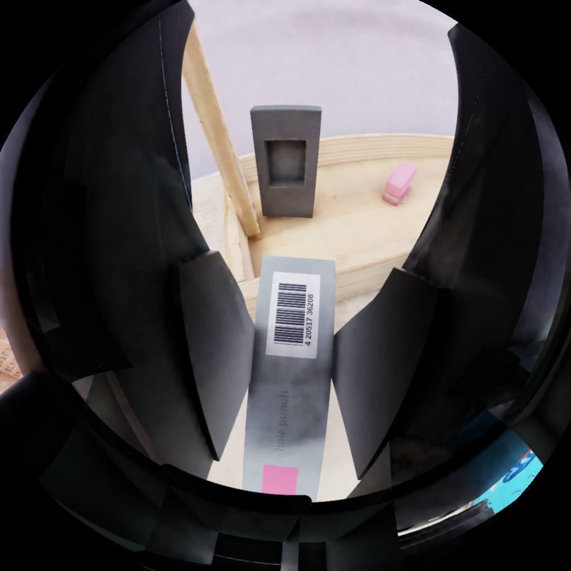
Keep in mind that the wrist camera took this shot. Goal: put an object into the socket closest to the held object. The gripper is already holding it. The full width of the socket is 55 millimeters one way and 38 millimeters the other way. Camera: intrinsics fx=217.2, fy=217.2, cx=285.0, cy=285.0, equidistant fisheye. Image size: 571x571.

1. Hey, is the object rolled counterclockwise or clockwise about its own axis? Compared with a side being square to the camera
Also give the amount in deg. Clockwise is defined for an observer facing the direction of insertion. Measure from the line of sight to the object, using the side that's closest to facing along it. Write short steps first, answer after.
Across its leading end, its midline runs from [267, 274] to [326, 279]
Square to the camera, that would run from [267, 275] to [326, 279]
So it's rolled about 1° clockwise
Final answer: 1° clockwise
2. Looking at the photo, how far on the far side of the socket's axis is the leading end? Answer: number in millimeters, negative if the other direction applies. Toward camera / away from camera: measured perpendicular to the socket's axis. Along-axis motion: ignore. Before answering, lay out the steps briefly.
Leading end at [296, 277], socket at [285, 164]
Gap along the axis ≈ 127.6 mm
Pushed straight in, it lands at [303, 164]
Its miss has a component of 1.9 px toward the camera
Scale that way ≈ 0.86 px/mm
Offset = 1.9 / 0.86 = 2.2 mm
Final answer: -2.2
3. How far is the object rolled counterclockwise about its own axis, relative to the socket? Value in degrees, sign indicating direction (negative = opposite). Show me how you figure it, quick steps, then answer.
Across its leading end, its midline runs from [267, 274] to [326, 279]
Matched to the socket, that would run from [267, 275] to [326, 279]
So it's rolled about 2° clockwise
Final answer: -2
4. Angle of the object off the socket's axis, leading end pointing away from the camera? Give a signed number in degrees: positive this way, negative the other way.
-9
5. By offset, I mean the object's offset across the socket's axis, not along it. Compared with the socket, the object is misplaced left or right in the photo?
Right
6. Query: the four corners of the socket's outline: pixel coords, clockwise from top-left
[263, 139], [306, 140], [304, 187], [267, 186]
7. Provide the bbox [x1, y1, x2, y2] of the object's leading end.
[262, 254, 335, 293]
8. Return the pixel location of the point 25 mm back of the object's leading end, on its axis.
[293, 320]
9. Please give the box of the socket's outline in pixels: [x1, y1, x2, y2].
[263, 139, 306, 187]
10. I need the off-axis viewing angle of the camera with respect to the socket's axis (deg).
29
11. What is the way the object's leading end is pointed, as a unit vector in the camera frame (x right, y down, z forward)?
[0.09, -0.94, 0.33]
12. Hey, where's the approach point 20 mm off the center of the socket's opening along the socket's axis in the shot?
[283, 174]
